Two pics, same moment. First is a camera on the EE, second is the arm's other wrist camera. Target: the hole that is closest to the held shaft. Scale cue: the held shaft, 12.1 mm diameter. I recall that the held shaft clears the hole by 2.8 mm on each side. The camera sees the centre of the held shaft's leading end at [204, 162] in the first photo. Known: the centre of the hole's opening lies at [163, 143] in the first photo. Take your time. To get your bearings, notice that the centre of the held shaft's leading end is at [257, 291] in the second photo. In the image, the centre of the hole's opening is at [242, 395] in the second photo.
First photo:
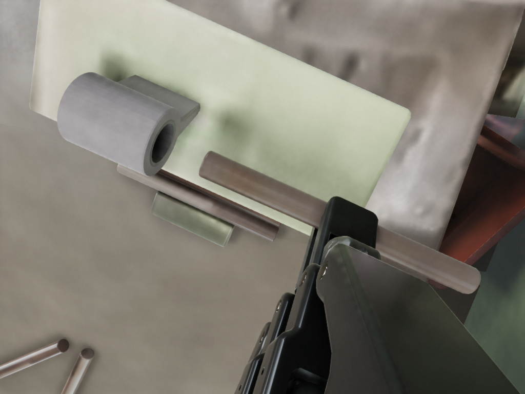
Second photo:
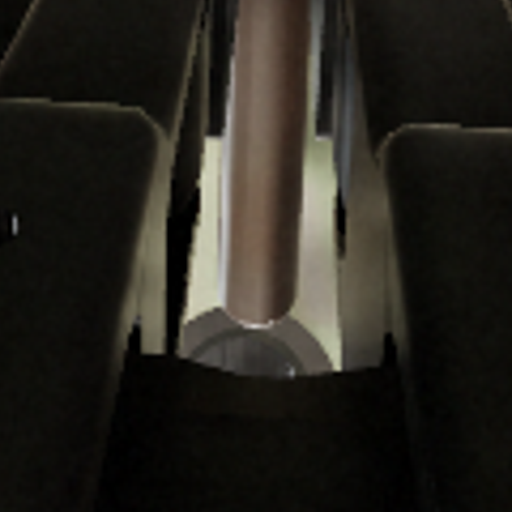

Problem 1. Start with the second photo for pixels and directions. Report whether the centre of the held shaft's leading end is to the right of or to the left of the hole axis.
Right
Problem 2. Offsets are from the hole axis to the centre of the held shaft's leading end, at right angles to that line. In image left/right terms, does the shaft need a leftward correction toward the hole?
Yes
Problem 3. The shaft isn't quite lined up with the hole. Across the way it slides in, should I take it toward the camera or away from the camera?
toward
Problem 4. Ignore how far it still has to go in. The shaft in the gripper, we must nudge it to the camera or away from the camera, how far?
To the camera, 1.1 mm.
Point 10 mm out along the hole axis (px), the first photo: [185, 153]
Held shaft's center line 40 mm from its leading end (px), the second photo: [266, 54]
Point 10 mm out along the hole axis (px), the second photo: [243, 343]
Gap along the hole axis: 18.4 mm
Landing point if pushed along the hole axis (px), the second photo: [255, 388]
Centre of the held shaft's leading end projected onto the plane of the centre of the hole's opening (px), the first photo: [164, 145]
